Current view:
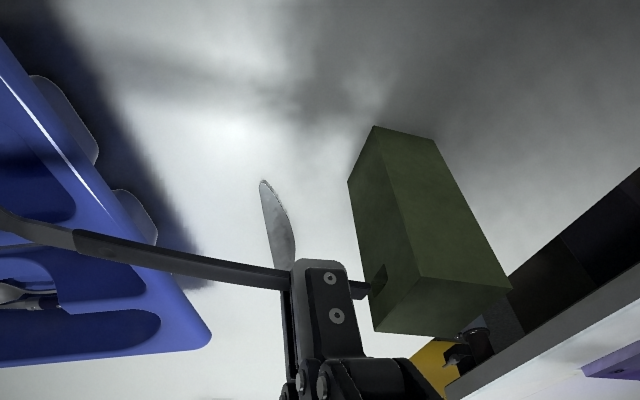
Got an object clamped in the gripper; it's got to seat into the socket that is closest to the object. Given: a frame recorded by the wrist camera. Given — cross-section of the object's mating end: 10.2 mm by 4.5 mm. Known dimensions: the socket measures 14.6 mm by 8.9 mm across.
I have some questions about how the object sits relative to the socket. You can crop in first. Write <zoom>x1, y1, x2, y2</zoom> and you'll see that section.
<zoom>310, 230, 430, 350</zoom>
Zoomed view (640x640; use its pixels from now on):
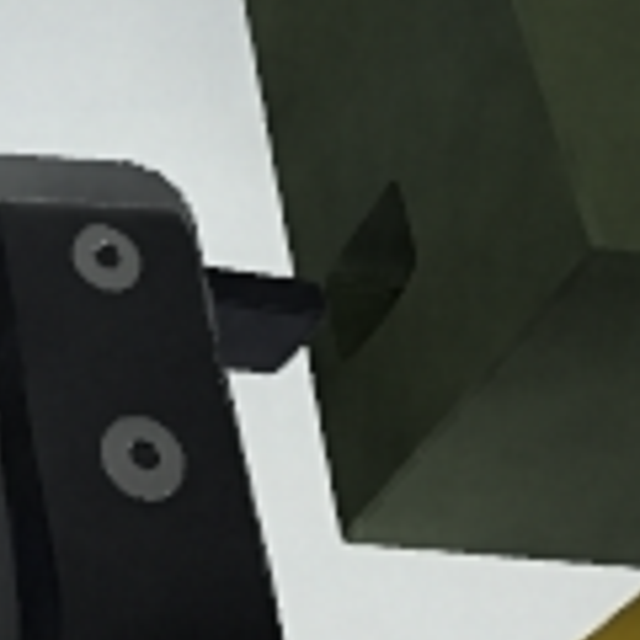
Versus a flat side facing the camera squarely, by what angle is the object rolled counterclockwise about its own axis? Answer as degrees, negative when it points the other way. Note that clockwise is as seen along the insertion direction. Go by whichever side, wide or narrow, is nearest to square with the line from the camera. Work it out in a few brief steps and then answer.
Across its leading end, its midline runs from (306,312) to (310,354)
Square to the camera, that would run from (311,309) to (304,357)
So it's rolled about 34° counterclockwise
So: 34
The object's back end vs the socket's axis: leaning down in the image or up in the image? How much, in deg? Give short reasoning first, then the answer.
Leading end at (308,333)
10 mm back along its center line: (190,311)
If it were straight, that would be at (190,319)
The difference has a component of 8.3 px up in the image
At about 13.19 px/mm, that's 8.3 / 13.19 = 0.6 mm
Its back end leans asin(0.6 / 10) = 3° that way, so its leading end points down in the image
So: up, 3°
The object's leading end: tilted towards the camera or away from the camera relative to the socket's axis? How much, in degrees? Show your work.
If it were straight, the object would be seen about 66° from end-on
It's seen about 67° from end-on
Its back end leans 67 - 66 = 1° away from the camera, so its leading end points towards the camera
So: towards, 1°
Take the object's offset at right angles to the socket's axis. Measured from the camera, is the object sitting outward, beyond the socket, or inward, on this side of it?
Outward
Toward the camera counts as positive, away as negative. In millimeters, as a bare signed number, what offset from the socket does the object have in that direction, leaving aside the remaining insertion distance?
-5.4
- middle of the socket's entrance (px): (369,274)
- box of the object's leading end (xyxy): [282, 284, 335, 377]
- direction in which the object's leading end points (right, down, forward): [0.95, 0.23, 0.21]
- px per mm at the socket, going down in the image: 13.2
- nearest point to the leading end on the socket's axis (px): (341,271)
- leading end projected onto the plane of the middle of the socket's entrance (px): (335,336)
